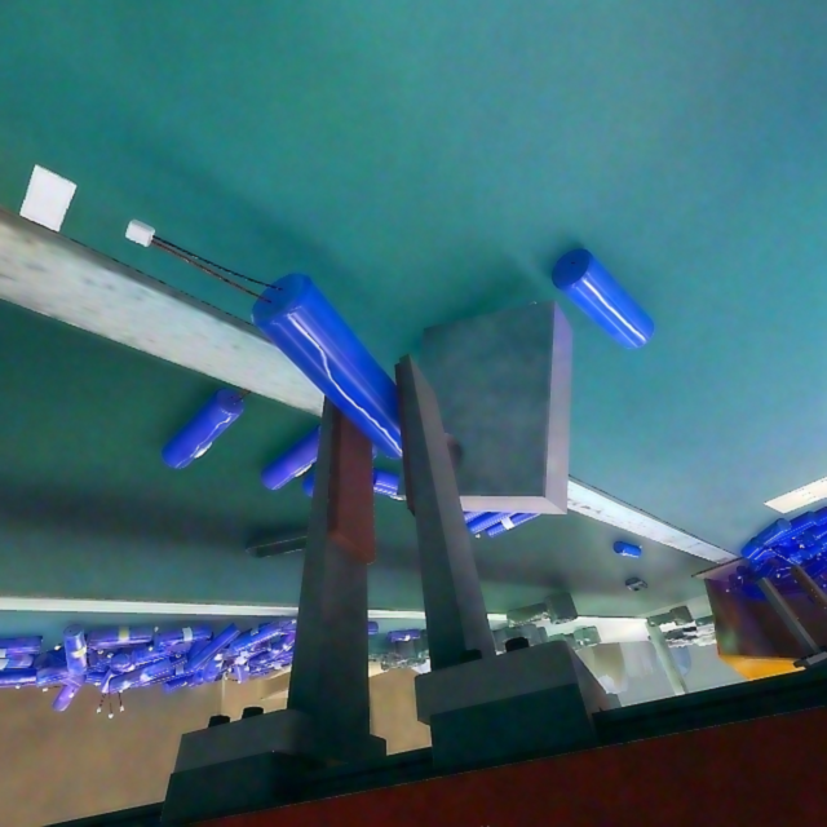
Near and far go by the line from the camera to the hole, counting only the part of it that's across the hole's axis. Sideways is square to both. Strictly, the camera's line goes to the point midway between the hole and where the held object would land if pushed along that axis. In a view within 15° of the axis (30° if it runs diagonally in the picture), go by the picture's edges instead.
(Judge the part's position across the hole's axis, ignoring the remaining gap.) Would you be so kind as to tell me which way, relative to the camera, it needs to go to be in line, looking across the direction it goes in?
Away from the camera
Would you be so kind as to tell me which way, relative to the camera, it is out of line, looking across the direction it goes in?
Toward the camera
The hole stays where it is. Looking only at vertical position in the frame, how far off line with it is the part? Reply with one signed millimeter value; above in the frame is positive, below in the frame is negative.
-0.8 mm
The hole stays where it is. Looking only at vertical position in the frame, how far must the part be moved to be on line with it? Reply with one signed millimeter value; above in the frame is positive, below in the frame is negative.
+0.8 mm
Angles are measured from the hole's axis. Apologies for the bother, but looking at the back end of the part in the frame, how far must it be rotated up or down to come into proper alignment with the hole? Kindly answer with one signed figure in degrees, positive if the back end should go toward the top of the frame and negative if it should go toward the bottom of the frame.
-11.4°
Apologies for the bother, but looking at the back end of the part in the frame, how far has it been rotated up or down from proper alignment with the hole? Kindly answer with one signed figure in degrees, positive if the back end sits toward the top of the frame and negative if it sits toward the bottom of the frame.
+11.4°
